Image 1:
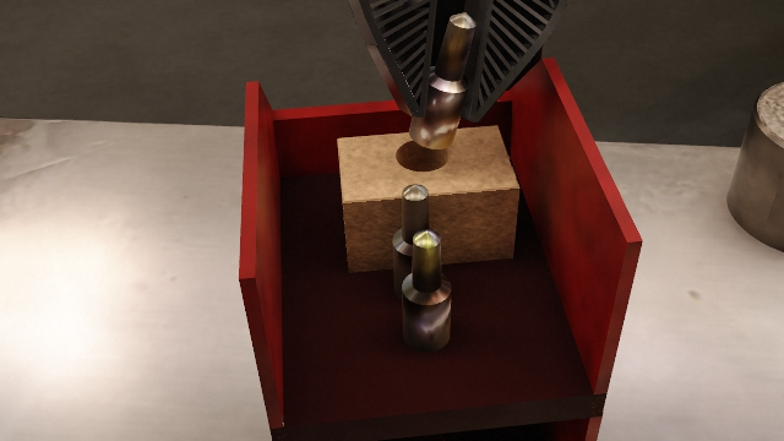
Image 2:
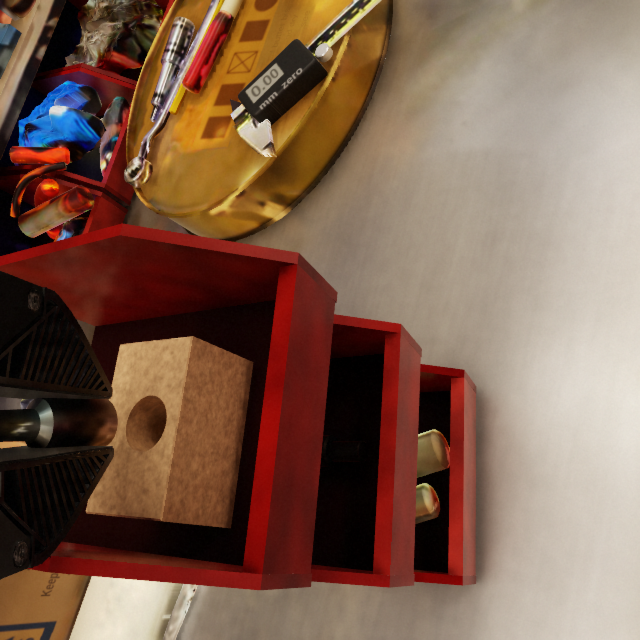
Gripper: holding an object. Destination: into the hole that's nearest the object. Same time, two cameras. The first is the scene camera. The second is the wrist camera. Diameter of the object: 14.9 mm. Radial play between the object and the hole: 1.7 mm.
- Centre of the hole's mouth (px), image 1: [422, 155]
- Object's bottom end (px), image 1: [431, 135]
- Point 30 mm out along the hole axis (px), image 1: [422, 79]
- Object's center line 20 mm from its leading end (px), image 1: [445, 83]
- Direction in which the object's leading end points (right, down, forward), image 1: [-0.19, 0.74, 0.64]
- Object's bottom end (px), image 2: [101, 422]
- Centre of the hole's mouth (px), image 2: [145, 423]
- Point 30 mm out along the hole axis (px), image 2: [66, 403]
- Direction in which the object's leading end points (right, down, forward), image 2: [0.56, 0.10, 0.82]
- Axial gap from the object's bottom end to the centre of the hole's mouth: 1.23 cm
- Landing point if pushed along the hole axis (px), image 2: [132, 430]
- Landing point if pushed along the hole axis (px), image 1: [431, 165]
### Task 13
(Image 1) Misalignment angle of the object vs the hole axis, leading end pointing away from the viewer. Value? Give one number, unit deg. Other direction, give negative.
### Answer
-1
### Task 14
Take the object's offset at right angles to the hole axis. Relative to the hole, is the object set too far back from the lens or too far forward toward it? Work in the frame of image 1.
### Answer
Too far forward toward the lens, 5.5 mm.
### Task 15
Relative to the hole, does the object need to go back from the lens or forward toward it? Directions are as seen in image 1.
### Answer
Back from the lens, 5.5 mm.
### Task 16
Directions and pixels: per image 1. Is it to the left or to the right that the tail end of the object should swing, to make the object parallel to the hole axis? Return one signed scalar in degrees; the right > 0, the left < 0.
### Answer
-13
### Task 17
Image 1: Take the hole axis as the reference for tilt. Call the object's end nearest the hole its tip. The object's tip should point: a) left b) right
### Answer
b
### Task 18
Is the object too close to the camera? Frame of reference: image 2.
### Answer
No.
